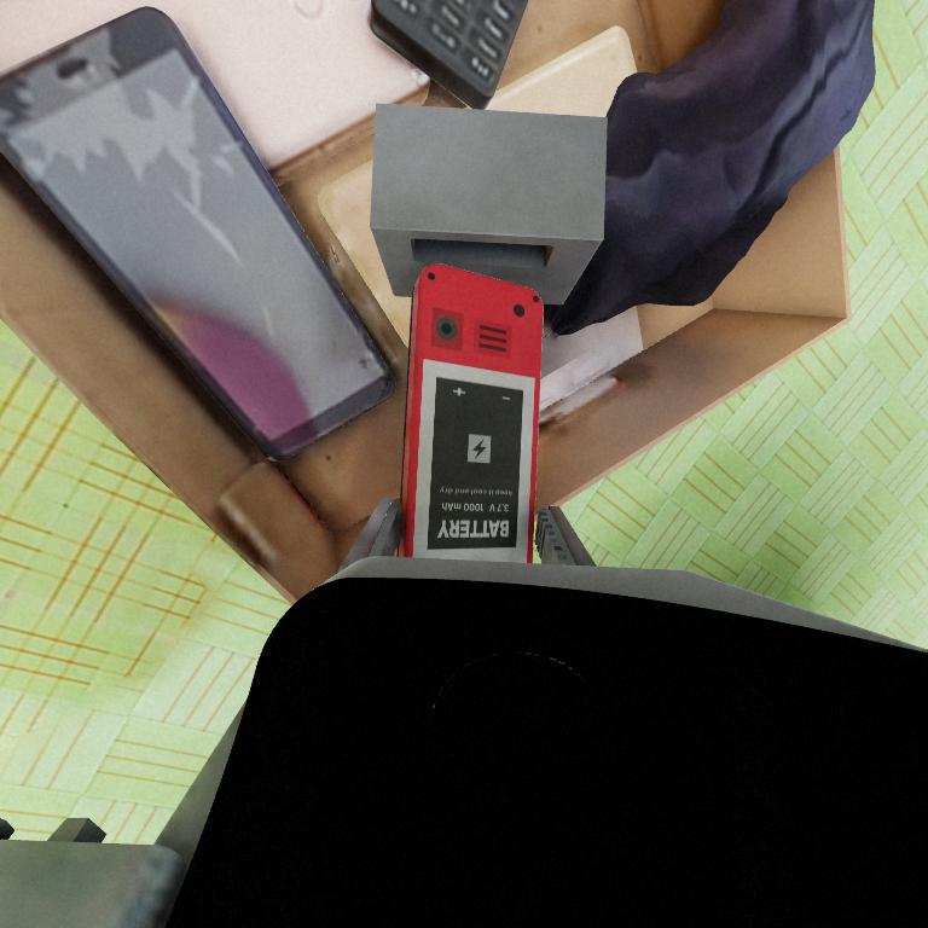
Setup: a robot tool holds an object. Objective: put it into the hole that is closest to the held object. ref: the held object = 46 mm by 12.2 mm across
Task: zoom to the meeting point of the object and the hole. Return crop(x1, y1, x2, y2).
crop(200, 140, 700, 640)
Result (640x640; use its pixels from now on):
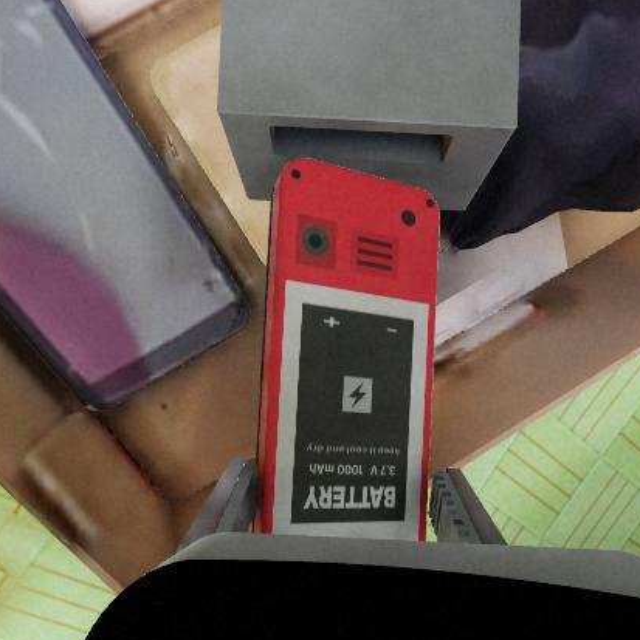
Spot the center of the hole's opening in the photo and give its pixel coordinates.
(359,145)
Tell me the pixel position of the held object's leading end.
(358,182)
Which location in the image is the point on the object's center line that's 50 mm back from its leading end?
(349,364)
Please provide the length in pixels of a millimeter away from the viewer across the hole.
2.2
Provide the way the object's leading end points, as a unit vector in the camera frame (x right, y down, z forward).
[0.05, -1.00, 0.04]
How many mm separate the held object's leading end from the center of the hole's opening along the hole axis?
7.8 mm
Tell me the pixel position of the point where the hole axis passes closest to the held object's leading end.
(358,174)
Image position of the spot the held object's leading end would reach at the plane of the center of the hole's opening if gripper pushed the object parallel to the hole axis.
(360,154)
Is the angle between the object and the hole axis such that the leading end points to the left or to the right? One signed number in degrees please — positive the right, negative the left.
+1
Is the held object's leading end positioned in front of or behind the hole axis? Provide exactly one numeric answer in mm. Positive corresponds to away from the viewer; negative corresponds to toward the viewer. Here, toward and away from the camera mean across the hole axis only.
+4.2
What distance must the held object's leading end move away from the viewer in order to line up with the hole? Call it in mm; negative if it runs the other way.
-4.2
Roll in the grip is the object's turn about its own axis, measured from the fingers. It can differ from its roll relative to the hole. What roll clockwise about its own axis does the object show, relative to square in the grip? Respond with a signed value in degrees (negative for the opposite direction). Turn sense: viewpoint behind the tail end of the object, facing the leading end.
+21
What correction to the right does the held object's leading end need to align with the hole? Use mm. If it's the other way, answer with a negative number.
-0.1
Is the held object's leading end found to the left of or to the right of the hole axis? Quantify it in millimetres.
Right, 0.1 mm
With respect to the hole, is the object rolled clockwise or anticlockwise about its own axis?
Clockwise
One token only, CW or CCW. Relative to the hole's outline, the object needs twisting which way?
CCW
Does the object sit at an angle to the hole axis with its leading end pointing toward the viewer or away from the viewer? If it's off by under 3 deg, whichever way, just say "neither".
neither
